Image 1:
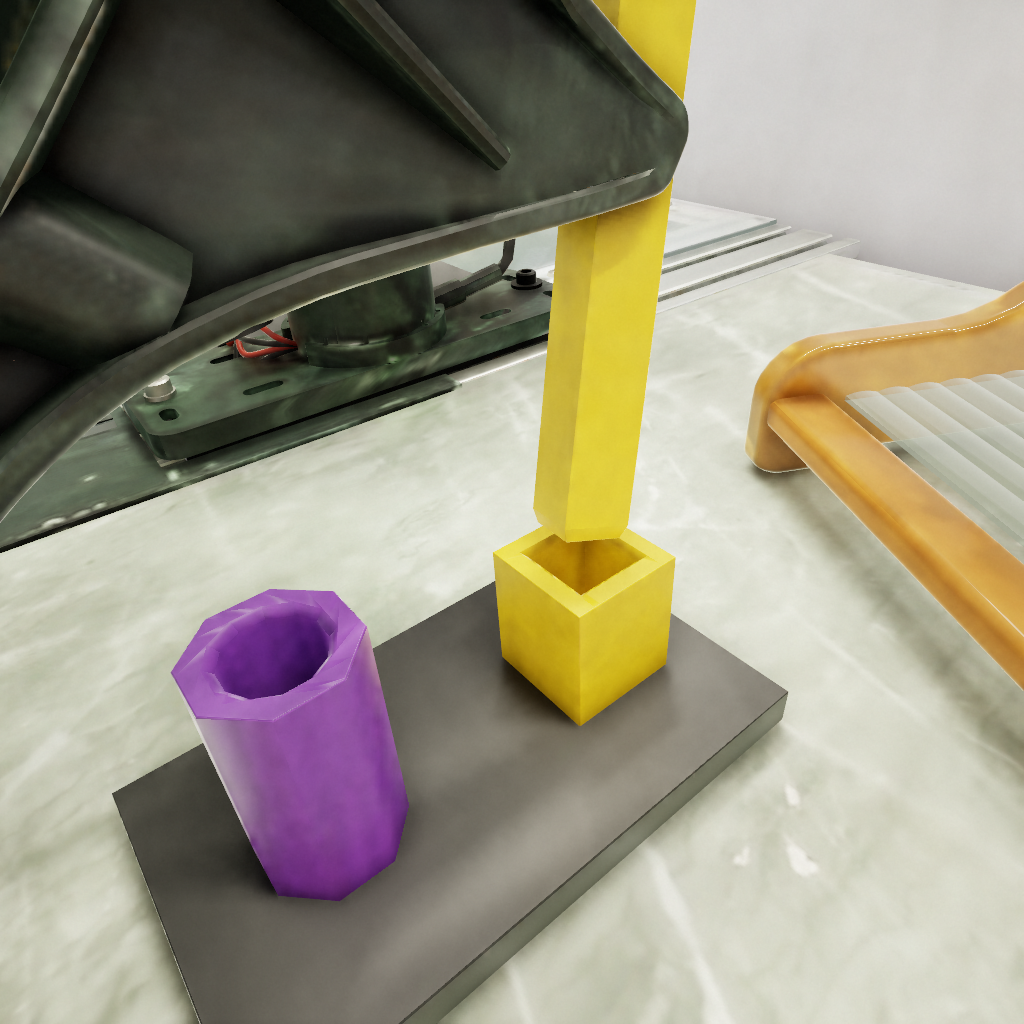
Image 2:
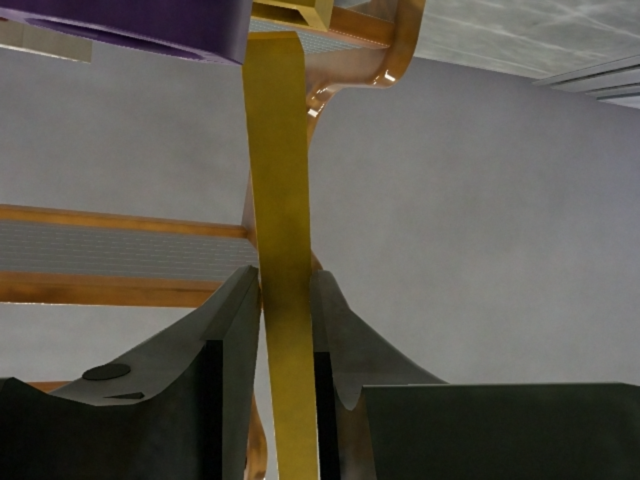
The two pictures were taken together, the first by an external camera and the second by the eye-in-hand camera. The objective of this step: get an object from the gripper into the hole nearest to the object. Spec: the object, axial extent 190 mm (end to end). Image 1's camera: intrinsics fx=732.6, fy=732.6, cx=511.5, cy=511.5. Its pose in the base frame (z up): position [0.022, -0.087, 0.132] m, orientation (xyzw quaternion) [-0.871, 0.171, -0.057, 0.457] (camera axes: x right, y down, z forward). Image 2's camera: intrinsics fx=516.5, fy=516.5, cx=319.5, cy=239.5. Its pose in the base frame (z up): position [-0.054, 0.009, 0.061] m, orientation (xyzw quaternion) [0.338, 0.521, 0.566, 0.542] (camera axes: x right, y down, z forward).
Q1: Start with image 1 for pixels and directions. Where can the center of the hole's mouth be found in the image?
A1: [582, 554]

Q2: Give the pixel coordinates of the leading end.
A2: [578, 530]

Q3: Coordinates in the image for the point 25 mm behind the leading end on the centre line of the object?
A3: [591, 404]

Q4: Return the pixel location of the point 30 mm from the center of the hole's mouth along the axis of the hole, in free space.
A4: [582, 420]

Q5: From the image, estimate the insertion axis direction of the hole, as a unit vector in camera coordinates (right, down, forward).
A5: [0.06, 0.82, 0.57]

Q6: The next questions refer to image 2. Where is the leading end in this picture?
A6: [270, 34]

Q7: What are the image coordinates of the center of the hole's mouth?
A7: [265, 11]

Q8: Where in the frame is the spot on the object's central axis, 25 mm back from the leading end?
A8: [277, 141]

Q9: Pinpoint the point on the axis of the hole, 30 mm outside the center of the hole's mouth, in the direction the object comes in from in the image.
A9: [245, 145]

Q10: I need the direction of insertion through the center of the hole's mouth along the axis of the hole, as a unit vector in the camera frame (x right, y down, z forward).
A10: [0.18, -0.96, -0.23]

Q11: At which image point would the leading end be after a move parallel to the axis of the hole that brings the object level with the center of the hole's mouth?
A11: [274, 13]

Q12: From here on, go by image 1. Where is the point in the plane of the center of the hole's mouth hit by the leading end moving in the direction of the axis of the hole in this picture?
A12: [578, 548]

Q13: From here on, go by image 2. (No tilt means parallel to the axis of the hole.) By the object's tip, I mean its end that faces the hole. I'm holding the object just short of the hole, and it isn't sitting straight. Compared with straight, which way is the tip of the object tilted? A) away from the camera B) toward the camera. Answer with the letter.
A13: B

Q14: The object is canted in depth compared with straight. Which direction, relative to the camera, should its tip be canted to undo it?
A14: Away from the camera

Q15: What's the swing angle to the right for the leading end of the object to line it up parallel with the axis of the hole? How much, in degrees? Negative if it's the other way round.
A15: 13

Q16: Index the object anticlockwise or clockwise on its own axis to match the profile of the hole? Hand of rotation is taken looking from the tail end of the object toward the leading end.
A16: anticlockwise

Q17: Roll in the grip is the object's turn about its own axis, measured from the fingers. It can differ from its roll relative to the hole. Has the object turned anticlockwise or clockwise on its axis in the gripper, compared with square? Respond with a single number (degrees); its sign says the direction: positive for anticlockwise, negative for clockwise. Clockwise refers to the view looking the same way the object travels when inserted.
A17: -5

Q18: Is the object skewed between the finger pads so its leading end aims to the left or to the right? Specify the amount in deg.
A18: 0°

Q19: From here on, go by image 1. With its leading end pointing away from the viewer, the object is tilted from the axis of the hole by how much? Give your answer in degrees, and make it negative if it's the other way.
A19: -19

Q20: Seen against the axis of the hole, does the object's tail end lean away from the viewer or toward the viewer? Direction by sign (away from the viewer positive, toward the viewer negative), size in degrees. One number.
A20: 19
